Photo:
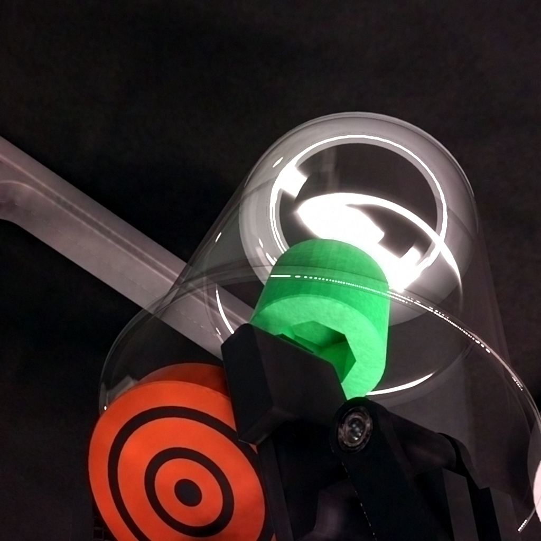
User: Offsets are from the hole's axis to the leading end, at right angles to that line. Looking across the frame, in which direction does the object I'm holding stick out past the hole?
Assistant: To the left.
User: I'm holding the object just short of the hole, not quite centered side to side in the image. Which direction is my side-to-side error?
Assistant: Leftward.
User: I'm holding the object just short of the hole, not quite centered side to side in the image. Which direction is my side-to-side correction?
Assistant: Rightward.
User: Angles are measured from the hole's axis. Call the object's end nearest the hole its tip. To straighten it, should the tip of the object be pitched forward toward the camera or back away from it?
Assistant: The tip should be pitched forward toward the camera.
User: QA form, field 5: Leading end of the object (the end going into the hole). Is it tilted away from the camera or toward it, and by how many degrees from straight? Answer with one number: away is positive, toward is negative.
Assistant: 15°
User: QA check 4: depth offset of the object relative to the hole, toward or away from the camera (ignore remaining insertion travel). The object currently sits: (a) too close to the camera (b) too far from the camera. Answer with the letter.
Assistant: a
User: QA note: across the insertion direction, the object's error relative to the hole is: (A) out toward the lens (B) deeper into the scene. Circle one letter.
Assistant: A
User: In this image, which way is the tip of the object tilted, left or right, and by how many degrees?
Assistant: Right, 10 degrees
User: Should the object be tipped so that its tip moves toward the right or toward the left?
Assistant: Its tip should move toward the left.
